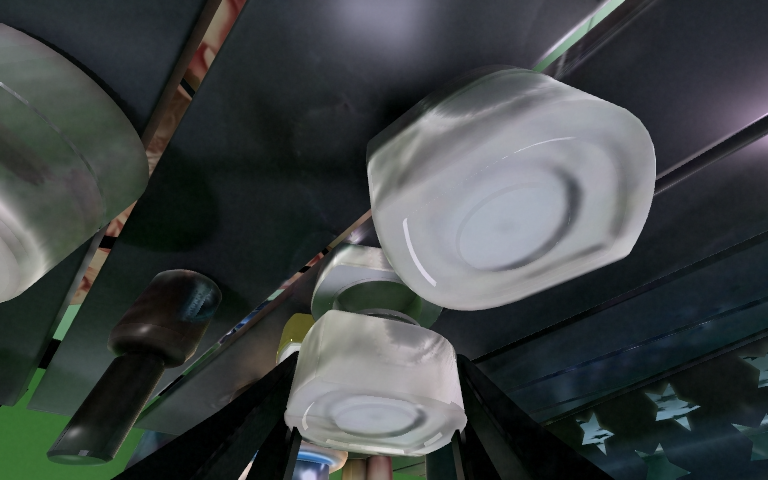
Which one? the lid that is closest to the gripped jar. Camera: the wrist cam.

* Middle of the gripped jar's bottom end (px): (377, 338)
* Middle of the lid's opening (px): (377, 311)
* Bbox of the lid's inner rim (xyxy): [332, 281, 422, 335]
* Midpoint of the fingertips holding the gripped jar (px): (376, 369)
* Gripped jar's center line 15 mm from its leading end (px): (376, 377)
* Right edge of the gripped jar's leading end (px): (424, 338)
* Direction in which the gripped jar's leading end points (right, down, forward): [0.01, -0.58, 0.81]
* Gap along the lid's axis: 12.6 mm
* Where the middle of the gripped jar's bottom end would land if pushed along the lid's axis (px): (376, 311)
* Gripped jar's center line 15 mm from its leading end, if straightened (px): (379, 378)
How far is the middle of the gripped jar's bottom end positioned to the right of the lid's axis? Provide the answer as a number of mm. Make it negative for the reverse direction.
-0.4
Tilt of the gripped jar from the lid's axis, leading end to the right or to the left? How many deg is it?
4° right
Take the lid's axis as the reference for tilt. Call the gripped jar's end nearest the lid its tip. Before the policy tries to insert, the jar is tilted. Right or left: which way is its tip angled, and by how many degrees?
Right, 4 degrees
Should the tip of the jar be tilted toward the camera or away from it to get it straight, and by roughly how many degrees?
Toward the camera, 4°
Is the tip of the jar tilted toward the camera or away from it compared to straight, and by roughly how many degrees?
Away from the camera, 4°
